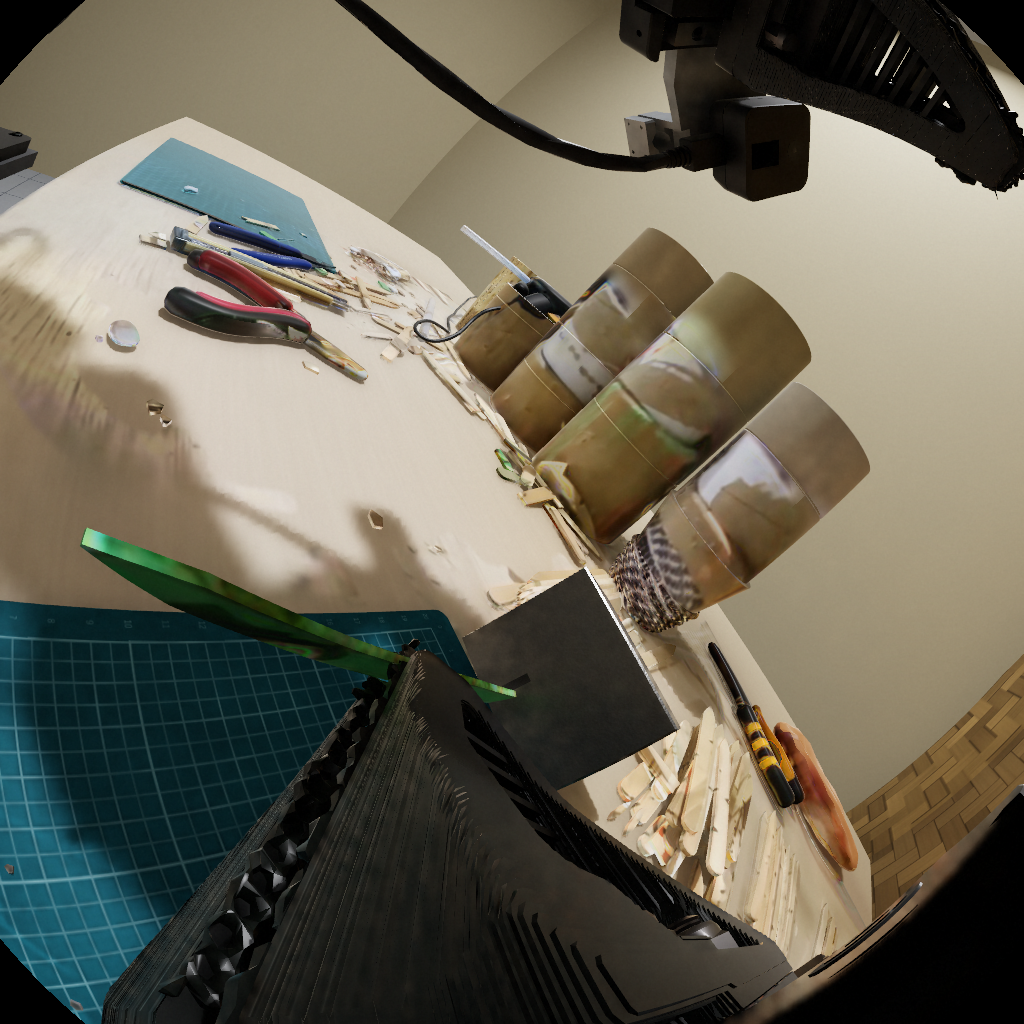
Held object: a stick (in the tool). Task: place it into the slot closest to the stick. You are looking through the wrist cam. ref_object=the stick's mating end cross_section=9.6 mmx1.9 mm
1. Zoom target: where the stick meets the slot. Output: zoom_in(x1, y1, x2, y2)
zoom_in(460, 650, 560, 750)
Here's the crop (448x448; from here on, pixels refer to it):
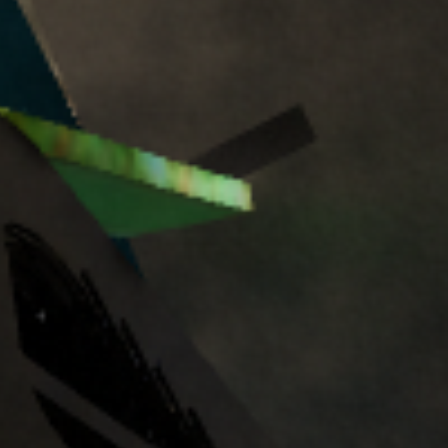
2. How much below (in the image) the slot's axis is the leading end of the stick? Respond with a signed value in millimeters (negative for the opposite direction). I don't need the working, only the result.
4.4
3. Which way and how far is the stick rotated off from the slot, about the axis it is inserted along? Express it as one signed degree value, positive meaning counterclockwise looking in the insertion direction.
-15°
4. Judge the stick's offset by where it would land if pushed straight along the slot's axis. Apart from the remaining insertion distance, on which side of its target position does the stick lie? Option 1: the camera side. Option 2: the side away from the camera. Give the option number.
2
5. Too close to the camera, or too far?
Too far.
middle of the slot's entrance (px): [240, 156]
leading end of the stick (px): [187, 212]
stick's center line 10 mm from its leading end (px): [124, 197]
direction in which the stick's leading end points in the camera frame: [0.35, 0.45, 0.82]
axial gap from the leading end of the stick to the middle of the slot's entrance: 3.1 mm
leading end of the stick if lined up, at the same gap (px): [223, 151]
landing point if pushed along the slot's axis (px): [205, 216]
